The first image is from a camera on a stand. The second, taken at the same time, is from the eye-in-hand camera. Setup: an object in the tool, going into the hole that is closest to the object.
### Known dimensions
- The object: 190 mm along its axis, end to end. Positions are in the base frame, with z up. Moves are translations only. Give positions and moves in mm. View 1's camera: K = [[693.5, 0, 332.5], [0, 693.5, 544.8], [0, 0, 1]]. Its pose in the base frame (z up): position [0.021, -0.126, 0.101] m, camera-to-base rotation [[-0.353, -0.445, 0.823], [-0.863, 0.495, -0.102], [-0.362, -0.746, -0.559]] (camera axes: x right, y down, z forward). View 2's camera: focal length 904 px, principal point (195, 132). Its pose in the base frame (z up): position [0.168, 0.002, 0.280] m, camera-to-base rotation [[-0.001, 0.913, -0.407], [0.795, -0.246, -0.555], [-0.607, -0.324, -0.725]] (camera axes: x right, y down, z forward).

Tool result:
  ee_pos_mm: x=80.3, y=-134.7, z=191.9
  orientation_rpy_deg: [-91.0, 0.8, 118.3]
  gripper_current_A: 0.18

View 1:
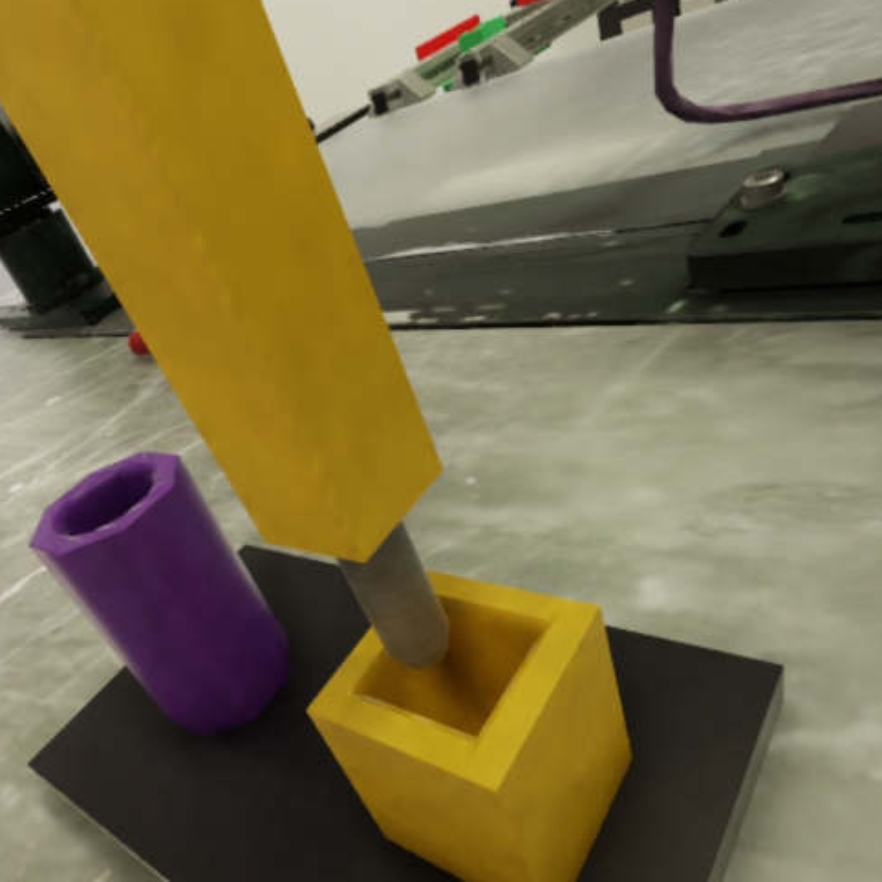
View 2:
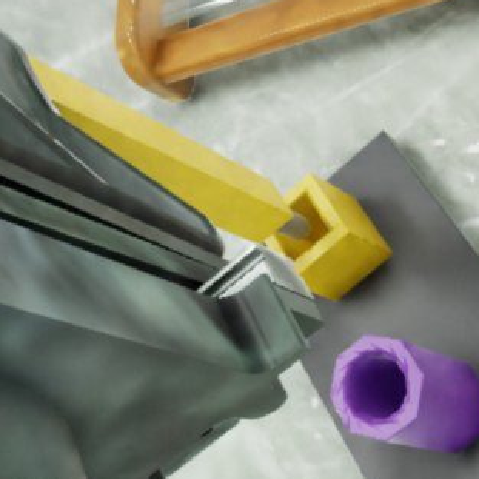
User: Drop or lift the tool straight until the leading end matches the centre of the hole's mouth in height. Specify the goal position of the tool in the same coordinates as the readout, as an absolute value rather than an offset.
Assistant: x=80.3, y=-134.7, z=190.7
